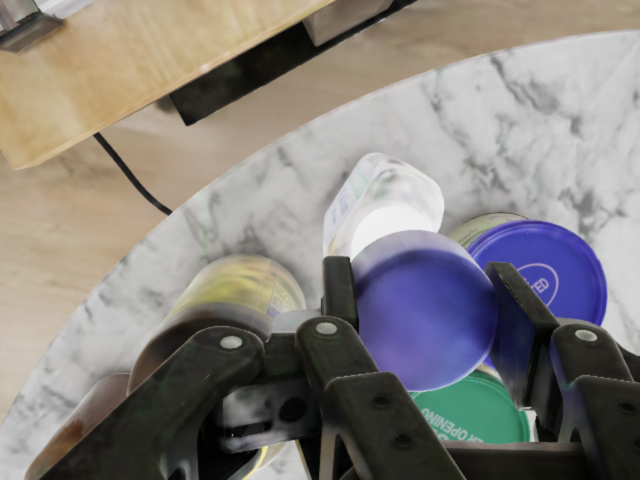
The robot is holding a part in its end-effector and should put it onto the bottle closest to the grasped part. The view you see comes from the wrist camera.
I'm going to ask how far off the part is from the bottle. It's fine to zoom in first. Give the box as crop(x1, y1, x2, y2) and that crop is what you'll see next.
crop(240, 130, 530, 420)
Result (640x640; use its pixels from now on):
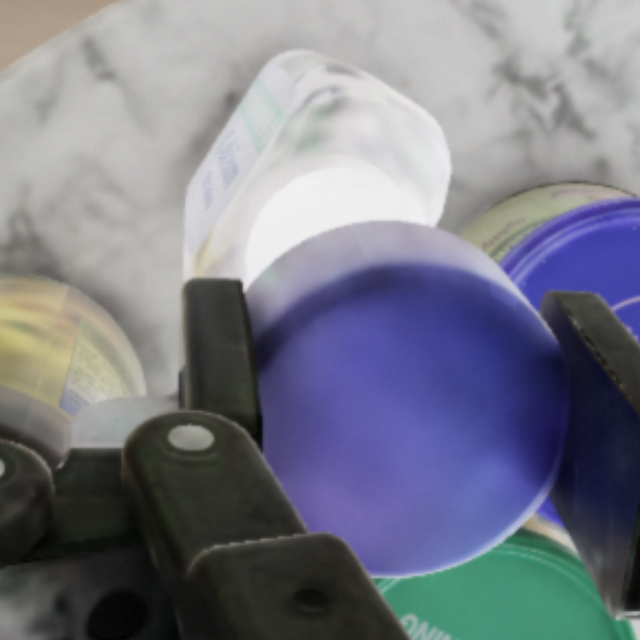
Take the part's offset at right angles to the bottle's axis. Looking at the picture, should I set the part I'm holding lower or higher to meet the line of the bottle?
lower
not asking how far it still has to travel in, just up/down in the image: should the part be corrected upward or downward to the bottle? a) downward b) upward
a
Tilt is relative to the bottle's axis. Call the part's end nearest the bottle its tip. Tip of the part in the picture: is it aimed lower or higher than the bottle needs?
higher
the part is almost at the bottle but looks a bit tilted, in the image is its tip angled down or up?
its tip is angled up.
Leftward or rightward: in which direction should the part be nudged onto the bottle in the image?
Rightward
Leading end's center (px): [375, 369]
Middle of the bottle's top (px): [339, 259]
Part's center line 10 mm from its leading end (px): [390, 403]
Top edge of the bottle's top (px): [341, 166]
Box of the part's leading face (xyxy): [217, 219, 532, 508]
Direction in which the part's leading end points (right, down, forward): [-0.05, -0.31, 0.95]
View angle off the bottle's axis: 14°
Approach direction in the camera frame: [0.00, -0.21, 0.98]
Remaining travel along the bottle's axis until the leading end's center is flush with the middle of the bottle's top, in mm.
Hard to tell from nearly end-on: probably 86 to 114 mm. A side view would help.
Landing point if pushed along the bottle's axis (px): [304, 223]
